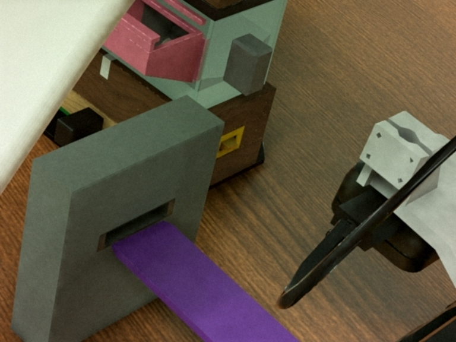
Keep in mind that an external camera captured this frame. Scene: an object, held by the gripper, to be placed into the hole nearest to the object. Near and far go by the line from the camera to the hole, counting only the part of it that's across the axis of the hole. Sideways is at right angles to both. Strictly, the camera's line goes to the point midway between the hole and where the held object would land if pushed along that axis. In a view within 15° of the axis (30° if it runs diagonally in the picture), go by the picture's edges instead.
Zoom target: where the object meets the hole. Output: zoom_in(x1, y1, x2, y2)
zoom_in(80, 112, 310, 342)
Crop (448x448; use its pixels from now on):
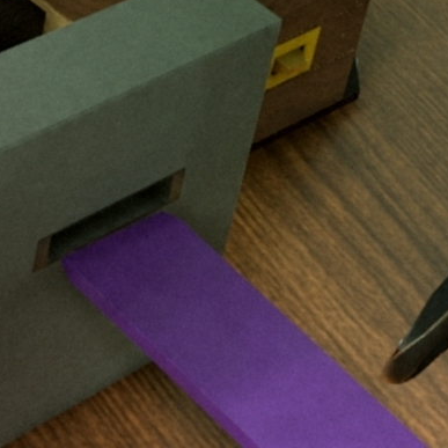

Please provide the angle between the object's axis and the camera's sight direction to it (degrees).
65°

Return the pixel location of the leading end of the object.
[111, 235]

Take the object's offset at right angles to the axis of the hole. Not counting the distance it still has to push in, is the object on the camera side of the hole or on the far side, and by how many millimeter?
On the far side, 2 mm.

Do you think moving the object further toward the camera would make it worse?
No

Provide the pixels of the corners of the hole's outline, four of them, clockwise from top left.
[51, 236], [173, 175], [167, 202], [45, 264]

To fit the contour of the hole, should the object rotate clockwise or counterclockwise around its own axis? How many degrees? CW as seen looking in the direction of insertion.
counterclockwise, 3°

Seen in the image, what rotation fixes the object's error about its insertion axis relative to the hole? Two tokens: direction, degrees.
anticlockwise 3

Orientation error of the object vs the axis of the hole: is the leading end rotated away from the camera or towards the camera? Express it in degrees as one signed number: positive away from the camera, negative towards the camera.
-4

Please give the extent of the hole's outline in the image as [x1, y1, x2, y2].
[45, 175, 173, 264]

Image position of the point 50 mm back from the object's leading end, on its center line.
[263, 378]

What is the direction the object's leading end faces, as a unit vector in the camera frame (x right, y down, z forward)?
[-0.69, -0.60, 0.40]

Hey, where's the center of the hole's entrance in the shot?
[111, 218]

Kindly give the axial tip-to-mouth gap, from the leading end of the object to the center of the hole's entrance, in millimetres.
2 mm

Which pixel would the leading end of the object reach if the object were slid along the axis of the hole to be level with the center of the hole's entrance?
[106, 231]

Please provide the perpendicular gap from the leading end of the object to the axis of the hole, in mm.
4 mm
